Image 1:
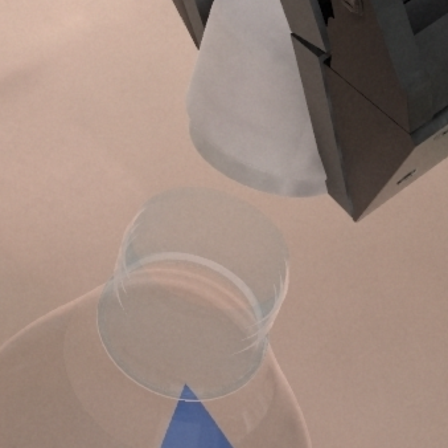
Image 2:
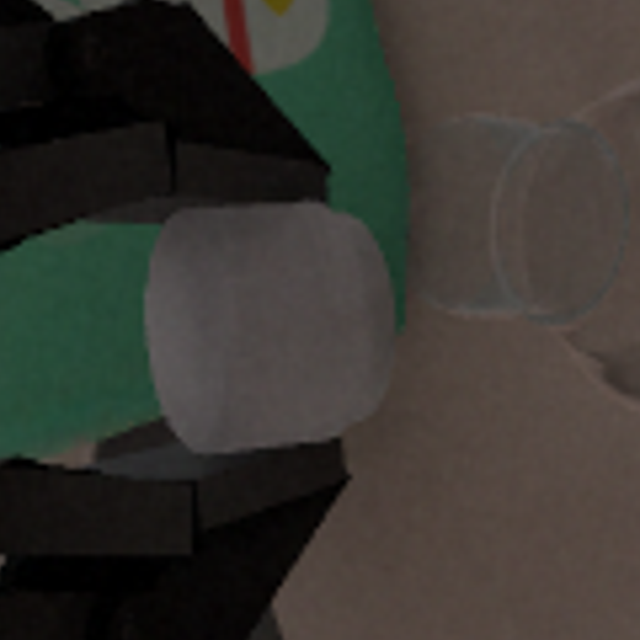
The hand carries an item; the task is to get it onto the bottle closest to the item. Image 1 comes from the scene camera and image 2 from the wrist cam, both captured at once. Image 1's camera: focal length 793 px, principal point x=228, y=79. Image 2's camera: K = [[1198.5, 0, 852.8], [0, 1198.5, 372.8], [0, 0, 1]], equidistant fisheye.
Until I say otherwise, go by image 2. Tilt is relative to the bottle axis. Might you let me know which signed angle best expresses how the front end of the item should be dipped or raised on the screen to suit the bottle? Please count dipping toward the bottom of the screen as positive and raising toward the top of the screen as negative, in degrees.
+5°
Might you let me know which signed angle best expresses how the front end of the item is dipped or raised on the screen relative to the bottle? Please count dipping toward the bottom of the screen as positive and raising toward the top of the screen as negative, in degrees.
-5°
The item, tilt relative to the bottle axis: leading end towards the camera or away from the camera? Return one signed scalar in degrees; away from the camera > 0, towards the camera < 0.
-2
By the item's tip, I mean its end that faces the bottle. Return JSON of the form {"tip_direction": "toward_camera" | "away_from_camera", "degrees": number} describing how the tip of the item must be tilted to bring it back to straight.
{"tip_direction": "away_from_camera", "degrees": 2}
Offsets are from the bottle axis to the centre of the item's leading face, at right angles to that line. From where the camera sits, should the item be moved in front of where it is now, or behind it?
in front
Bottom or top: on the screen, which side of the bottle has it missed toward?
bottom
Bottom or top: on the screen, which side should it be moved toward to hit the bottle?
top
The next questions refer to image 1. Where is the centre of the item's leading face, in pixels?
x=269, y=145
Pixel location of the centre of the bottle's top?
x=208, y=252
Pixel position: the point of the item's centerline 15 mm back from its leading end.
x=293, y=71
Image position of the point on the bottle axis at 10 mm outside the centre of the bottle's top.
x=225, y=206
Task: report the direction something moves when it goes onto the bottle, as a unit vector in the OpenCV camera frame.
[-0.26, 0.81, 0.53]
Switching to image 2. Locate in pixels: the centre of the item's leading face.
x=343, y=317
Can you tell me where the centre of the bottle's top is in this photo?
x=462, y=213
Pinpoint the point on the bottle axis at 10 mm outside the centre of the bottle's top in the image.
x=399, y=208
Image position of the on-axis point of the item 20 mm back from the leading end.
x=213, y=329
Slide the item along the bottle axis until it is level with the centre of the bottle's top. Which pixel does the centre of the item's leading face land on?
x=387, y=317
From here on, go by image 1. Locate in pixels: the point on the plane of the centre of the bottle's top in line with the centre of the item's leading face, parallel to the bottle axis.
x=257, y=176
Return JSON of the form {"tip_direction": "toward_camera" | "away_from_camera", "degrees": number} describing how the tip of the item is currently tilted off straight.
{"tip_direction": "toward_camera", "degrees": 5}
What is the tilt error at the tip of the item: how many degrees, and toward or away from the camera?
5° toward the camera
